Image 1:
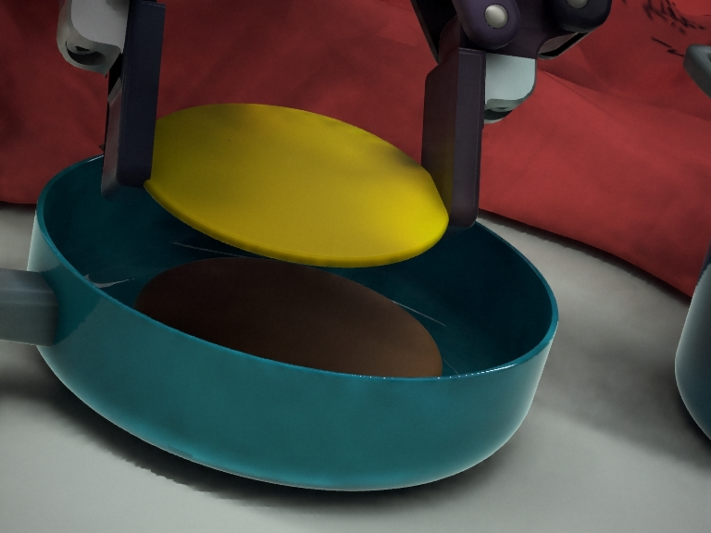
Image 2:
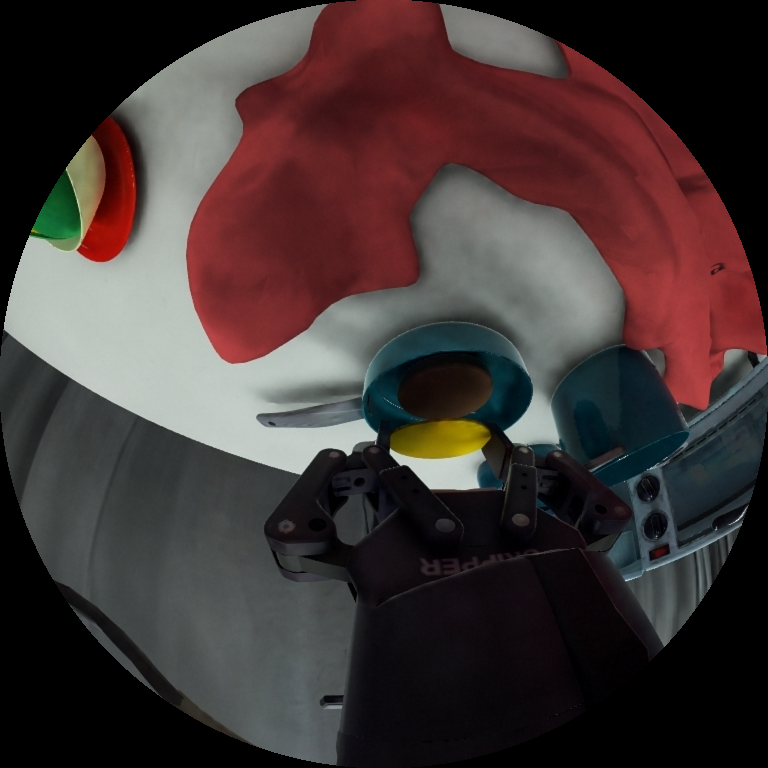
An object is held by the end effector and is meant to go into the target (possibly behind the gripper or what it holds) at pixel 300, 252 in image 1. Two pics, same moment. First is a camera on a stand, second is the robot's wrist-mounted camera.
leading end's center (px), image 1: (291, 185)
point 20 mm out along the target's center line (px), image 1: (320, 166)
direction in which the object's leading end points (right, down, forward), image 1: [-0.23, 0.85, 0.47]
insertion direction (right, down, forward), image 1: [-0.23, 0.89, 0.39]
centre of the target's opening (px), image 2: (448, 411)
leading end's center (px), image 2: (438, 439)
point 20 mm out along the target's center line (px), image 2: (451, 439)
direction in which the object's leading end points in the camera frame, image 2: [0.04, -0.83, 0.55]
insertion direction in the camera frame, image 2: [0.04, -0.79, 0.62]
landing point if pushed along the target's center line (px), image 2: (437, 416)
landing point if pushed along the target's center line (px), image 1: (273, 260)
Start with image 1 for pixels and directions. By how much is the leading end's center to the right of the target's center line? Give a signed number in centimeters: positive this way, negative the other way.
-0.5
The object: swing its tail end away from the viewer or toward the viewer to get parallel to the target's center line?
away
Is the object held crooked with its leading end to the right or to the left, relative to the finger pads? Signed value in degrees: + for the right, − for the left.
0
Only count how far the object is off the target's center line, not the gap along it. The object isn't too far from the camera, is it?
No, it isn't.
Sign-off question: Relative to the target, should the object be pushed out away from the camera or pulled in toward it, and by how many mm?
Out away from the camera, 7 mm
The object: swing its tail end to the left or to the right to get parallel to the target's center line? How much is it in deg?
left, 1°
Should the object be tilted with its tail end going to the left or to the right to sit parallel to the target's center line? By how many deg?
left, 1°
